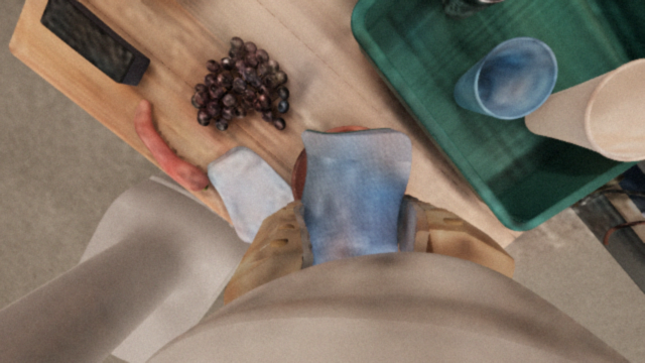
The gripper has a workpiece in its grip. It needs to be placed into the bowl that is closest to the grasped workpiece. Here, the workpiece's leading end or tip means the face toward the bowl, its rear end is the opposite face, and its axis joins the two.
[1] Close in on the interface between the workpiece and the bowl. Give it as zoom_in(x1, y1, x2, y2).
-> zoom_in(270, 30, 530, 290)
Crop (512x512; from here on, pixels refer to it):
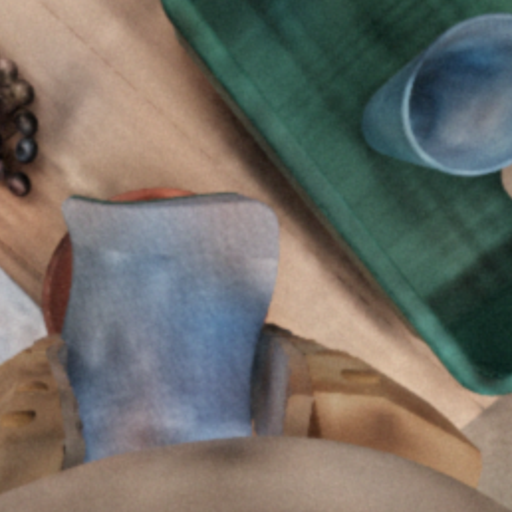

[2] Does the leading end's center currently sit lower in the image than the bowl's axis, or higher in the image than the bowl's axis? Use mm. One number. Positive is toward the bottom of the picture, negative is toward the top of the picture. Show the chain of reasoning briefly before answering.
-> Leading end at (159, 345), bowl at (153, 303)
Gap along the axis ≈ 124.3 mm
Pushed straight in, it lands at (152, 281)
Its miss has a component of 21.8 px toward the top of the picture
Scale that way ≈ 1.48 px/mm
Offset = 21.8 / 1.48 = 14.7 mm
Answer: -14.7

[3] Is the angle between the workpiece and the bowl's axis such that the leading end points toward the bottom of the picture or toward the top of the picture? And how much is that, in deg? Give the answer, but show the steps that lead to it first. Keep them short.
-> Leading end at (159, 345)
30 mm back along its center line: (160, 380)
If it were straight, that would be at (162, 376)
The difference has a component of 4.8 px toward the bottom of the picture
At about 2.79 px/mm, that's 4.8 / 2.79 = 1.7 mm
Its rear end leans asin(1.7 / 30) = 3° that way, so its leading end points toward the top of the picture
Answer: 3 deg up
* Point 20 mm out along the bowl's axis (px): (154, 311)
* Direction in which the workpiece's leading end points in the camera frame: [0.09, -0.29, 0.95]
